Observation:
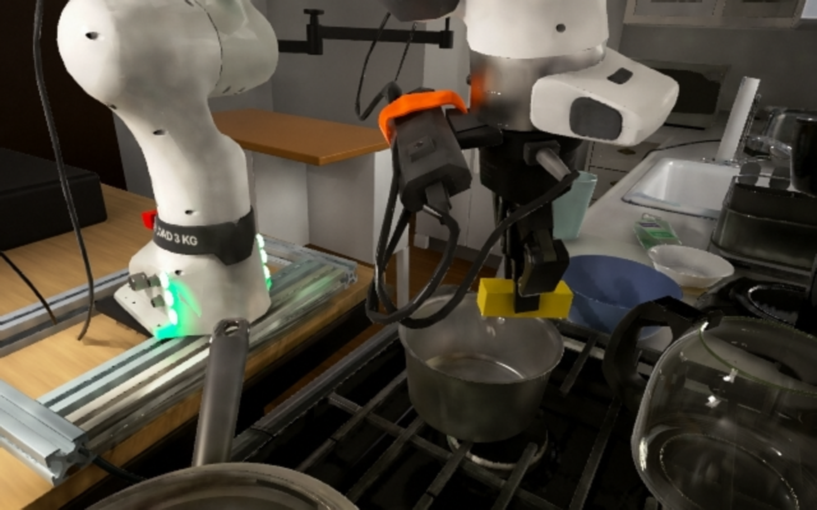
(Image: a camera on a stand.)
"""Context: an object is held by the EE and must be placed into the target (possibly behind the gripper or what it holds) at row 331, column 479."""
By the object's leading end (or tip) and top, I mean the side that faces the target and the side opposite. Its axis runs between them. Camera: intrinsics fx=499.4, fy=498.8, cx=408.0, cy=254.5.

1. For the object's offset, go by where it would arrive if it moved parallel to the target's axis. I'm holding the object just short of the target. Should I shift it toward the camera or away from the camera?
I should shift it toward the camera.
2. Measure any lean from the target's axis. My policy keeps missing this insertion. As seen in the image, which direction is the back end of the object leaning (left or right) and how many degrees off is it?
Right, 3 degrees
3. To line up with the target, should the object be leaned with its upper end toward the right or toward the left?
Its upper end should be leaned toward the left.
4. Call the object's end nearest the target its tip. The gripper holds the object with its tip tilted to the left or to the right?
The tip is tilted to the left.
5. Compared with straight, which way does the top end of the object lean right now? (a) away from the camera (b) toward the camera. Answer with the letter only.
b
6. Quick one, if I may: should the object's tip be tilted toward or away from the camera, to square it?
Toward
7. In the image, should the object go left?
Yes
